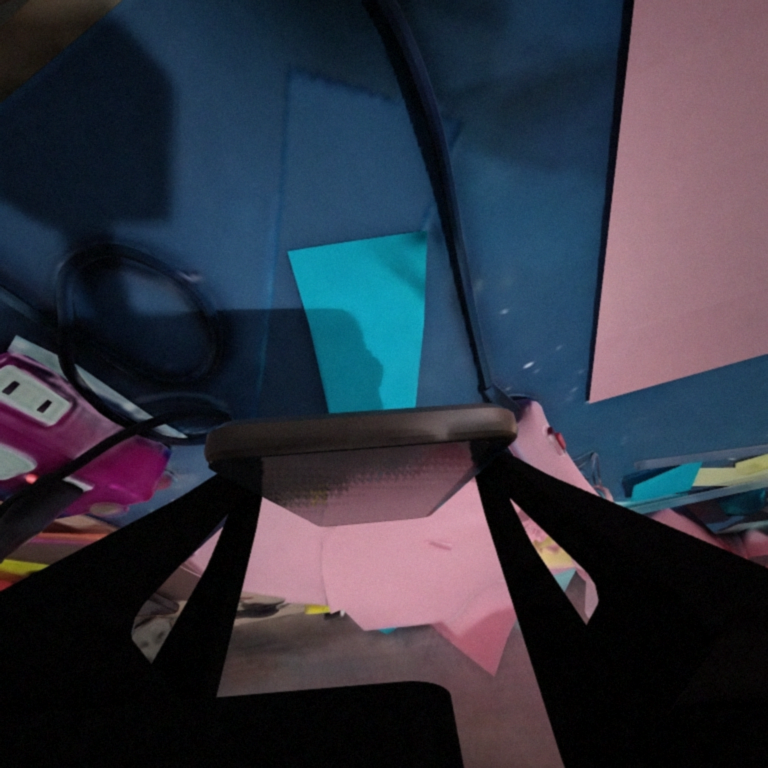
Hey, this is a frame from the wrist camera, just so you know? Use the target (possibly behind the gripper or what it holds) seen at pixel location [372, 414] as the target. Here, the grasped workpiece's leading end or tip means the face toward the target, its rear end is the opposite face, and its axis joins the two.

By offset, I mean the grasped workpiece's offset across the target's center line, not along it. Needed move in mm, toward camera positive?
-8.9 mm
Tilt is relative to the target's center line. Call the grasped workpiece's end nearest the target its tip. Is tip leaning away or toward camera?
toward
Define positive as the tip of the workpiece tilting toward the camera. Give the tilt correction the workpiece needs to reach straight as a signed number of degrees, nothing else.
-17
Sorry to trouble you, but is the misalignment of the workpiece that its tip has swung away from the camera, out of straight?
No
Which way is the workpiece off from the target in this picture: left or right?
left
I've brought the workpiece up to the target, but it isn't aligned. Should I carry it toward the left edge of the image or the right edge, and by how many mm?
The right edge, 2.6 mm
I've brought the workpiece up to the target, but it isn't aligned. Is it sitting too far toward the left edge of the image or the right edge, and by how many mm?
The left edge, 2.6 mm
